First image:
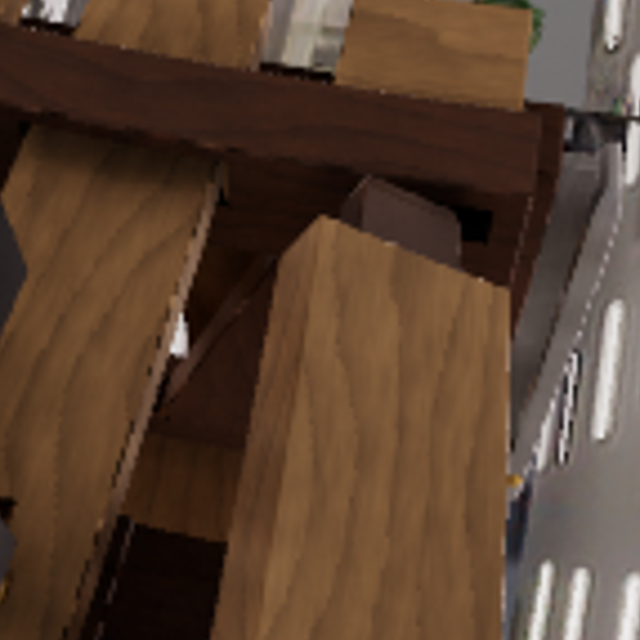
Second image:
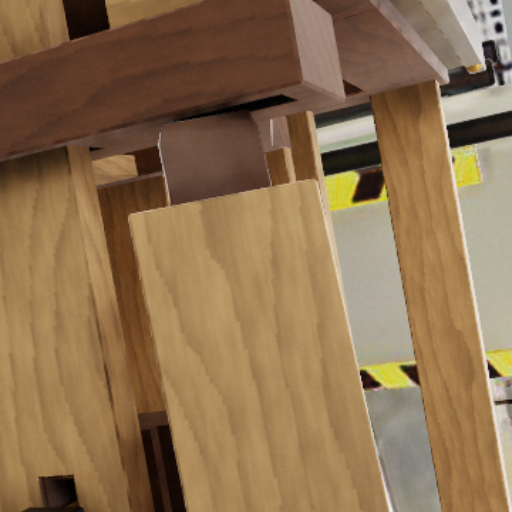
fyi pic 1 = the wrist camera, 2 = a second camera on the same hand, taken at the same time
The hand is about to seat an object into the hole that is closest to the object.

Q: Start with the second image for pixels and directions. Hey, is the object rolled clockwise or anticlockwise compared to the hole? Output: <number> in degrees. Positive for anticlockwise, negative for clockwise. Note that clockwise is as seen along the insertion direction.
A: -26
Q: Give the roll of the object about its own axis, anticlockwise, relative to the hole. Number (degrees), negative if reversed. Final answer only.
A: -26
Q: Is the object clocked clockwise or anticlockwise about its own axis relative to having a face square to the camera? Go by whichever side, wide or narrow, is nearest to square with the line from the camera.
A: clockwise
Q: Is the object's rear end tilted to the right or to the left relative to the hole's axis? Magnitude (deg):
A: right, 2°
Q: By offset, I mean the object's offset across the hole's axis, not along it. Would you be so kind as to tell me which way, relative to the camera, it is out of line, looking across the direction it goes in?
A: Toward the camera
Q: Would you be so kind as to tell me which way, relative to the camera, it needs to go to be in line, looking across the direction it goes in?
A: Away from the camera
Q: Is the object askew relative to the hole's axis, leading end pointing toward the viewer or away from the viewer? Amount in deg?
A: away, 6°
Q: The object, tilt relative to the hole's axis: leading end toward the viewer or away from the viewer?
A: away
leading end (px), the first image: [403, 200]
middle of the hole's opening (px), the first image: [418, 218]
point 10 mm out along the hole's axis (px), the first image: [405, 293]
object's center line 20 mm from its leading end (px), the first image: [389, 352]
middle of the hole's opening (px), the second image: [230, 111]
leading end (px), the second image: [204, 120]
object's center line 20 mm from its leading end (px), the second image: [238, 283]
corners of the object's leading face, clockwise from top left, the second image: [156, 123], [251, 106], [249, 117], [158, 133]
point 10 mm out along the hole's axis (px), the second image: [244, 191]
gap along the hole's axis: 0.001 m
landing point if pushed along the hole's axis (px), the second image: [202, 111]
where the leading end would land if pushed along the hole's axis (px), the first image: [404, 192]
